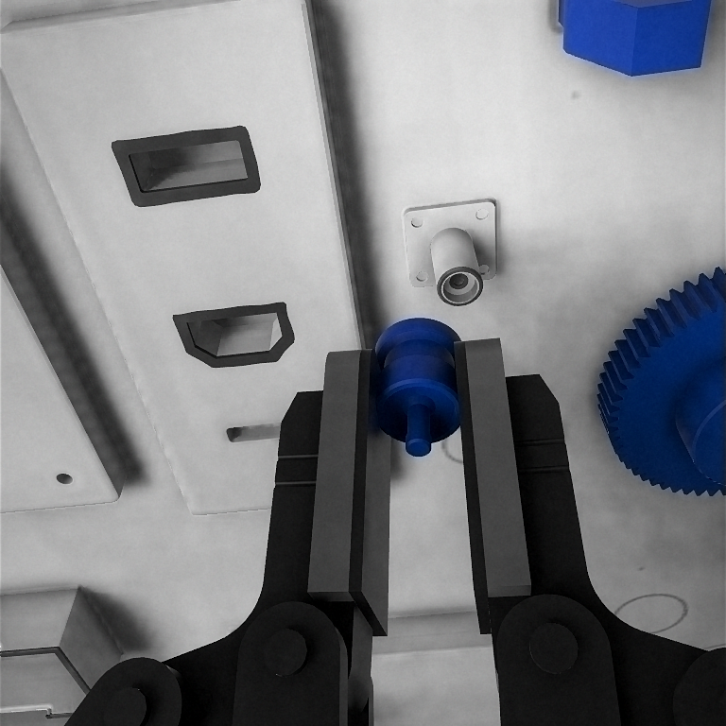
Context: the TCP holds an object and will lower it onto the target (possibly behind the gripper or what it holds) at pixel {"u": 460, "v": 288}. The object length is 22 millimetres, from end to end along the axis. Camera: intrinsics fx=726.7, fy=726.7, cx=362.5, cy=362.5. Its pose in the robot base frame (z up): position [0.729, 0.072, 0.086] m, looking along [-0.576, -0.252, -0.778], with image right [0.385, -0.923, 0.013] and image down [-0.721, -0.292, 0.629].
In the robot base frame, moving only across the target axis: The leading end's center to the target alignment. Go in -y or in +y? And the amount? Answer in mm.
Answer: 7.4 mm -y
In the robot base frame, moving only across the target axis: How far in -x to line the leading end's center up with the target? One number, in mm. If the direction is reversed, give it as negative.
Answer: -4.5
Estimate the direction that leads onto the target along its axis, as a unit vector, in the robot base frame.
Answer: [0.00, 0.00, -1.00]
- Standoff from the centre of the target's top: 17.0 mm
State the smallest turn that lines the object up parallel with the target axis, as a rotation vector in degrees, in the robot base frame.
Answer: [4, 2, 0]
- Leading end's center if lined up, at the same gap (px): (472, 345)
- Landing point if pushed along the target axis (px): (412, 294)
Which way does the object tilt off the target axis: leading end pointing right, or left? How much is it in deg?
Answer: 5 degrees right
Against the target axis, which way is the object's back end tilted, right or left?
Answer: Left
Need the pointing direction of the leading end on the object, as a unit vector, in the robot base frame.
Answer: [0.04, -0.07, -1.00]
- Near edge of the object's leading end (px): (412, 316)
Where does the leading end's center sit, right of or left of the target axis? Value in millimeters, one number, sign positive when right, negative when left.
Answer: -8.7
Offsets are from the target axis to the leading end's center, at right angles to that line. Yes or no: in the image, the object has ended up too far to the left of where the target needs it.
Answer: Yes
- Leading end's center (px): (419, 352)
